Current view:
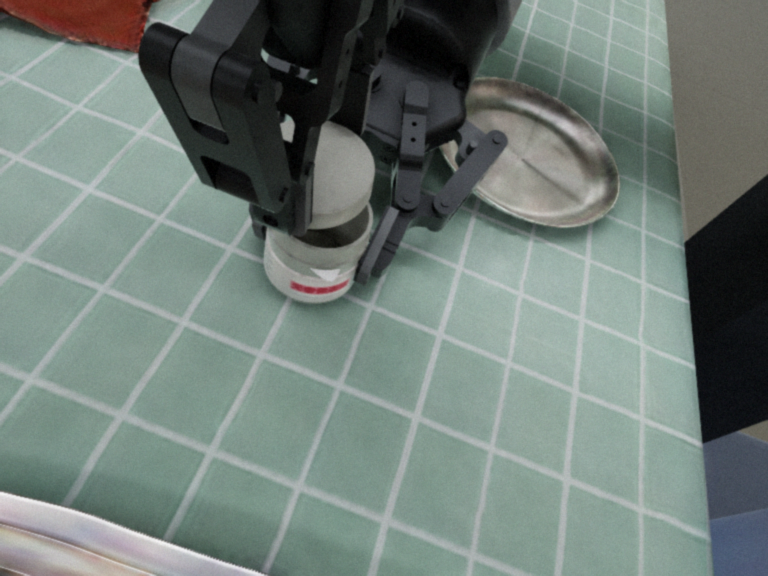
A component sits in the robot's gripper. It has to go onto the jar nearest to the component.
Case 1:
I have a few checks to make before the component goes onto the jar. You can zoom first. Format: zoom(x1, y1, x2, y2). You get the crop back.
zoom(140, 90, 400, 350)
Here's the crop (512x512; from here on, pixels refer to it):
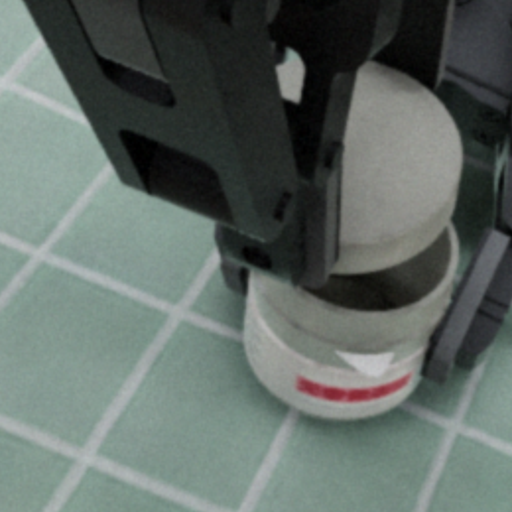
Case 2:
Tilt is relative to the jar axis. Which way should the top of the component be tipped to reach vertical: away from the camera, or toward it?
away
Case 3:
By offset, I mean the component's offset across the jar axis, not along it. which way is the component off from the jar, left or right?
left
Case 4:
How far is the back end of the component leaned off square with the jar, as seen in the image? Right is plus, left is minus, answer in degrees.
-5.6°
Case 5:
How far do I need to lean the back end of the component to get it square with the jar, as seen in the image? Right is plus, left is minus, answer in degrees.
5.6°
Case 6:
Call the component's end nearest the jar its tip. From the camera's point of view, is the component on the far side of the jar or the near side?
The far side
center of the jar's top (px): (361, 236)
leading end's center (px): (340, 178)
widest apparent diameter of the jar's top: 203 px
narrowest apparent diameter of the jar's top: 152 px
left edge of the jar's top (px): (261, 212)
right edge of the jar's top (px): (459, 259)
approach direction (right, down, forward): [-0.25, 0.52, 0.82]
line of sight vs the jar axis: 41.1°
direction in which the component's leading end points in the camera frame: [-0.15, 0.48, 0.87]
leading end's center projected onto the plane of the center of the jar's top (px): (335, 203)
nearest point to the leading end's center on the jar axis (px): (367, 211)
